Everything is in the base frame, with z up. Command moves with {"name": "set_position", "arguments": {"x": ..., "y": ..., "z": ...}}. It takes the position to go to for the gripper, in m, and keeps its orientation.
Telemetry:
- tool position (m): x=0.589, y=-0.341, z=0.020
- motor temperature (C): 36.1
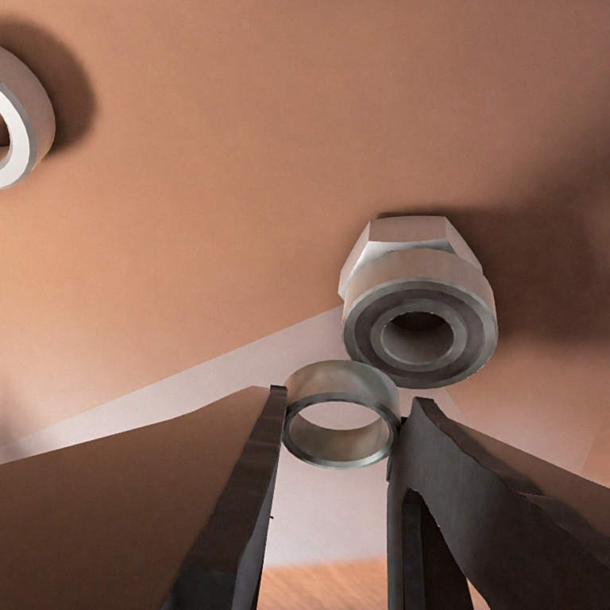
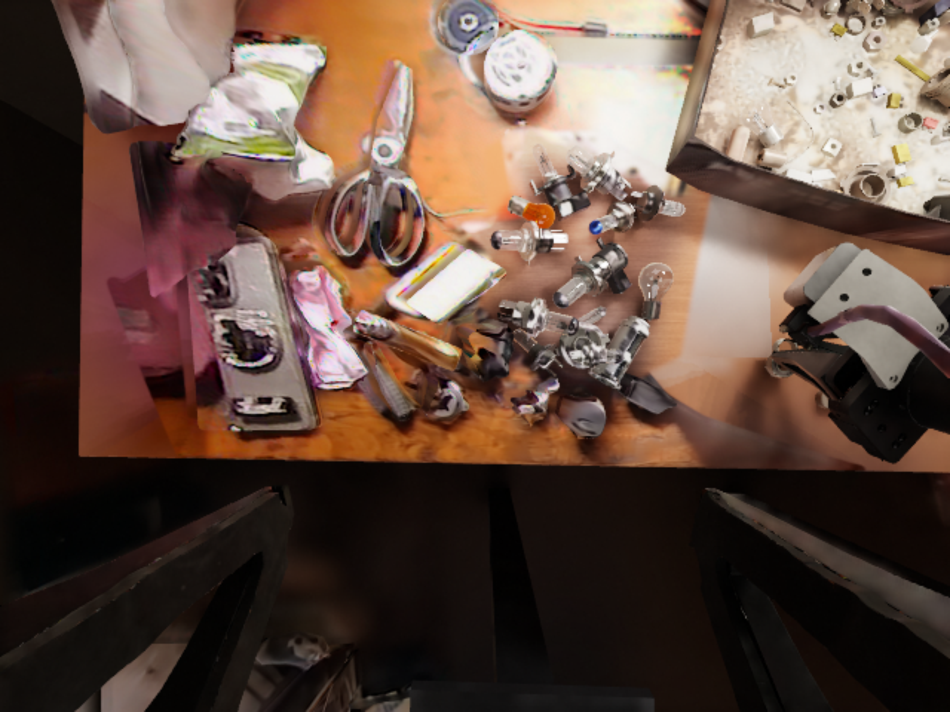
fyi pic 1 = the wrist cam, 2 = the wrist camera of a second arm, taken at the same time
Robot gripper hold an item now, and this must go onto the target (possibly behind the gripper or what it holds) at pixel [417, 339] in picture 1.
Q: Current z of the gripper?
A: 0.020 m

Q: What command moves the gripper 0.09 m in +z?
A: {"name": "set_position", "arguments": {"x": 0.589, "y": -0.341, "z": 0.110}}

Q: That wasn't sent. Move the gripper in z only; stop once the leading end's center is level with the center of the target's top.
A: {"name": "set_position", "arguments": {"x": 0.589, "y": -0.341, "z": 0.017}}
